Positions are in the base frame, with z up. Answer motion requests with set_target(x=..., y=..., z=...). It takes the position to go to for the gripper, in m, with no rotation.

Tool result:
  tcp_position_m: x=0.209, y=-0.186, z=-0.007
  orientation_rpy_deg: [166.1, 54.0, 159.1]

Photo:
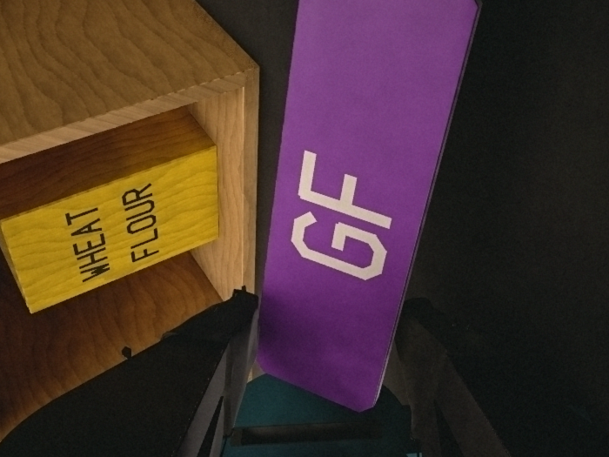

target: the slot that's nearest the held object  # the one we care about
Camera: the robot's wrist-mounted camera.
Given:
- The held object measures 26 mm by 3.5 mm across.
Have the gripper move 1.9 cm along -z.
set_target(x=0.209, y=-0.186, z=-0.026)
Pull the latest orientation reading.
[166.1, 54.0, 159.1]
